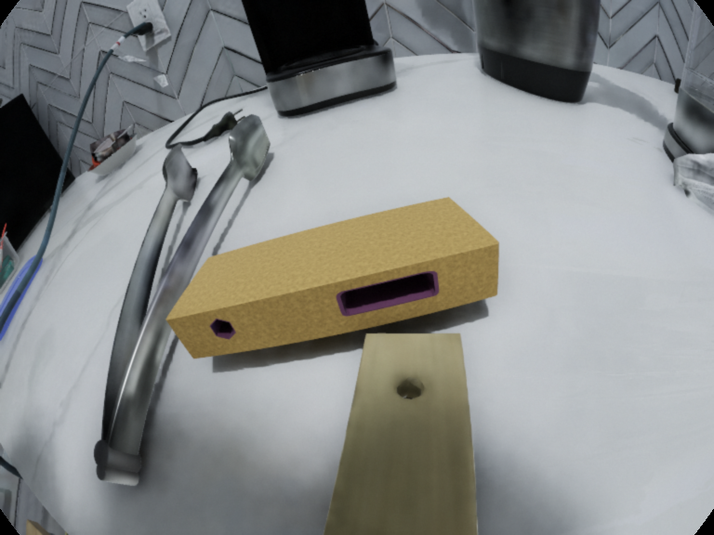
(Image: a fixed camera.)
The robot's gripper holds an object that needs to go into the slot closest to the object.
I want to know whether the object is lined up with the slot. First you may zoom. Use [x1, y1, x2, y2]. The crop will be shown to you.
[210, 60, 650, 500]
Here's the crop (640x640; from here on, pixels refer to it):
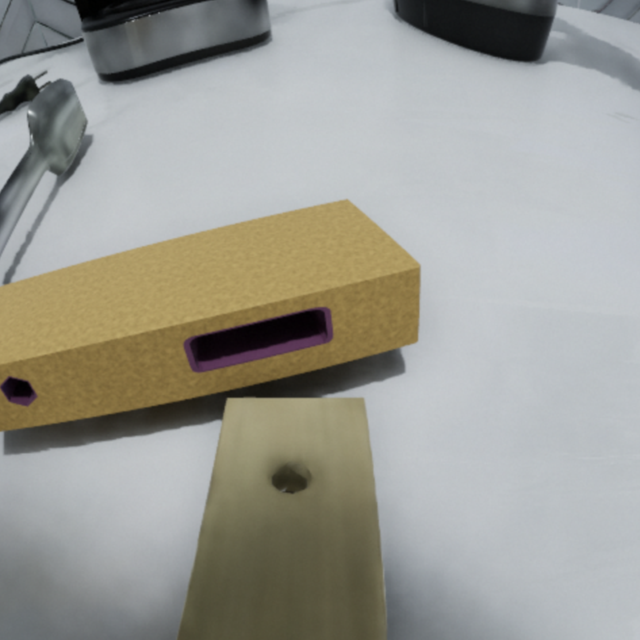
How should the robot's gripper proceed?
Swing the object's rear end 10° right and 10° farther from the camera, pivoting on its leading end. Twist it 9° counterclockwise, as seen from its rear end. Move the object 3.0 mm left and 7.9 mm closer to the camera. Then slide it straight in.
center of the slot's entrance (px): (260, 340)
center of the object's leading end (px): (296, 408)
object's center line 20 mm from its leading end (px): (295, 488)
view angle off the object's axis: 37°
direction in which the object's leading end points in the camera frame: [0.16, -0.39, 0.91]
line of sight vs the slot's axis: 36°
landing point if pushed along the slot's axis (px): (283, 366)
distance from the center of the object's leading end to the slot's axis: 8.4 mm
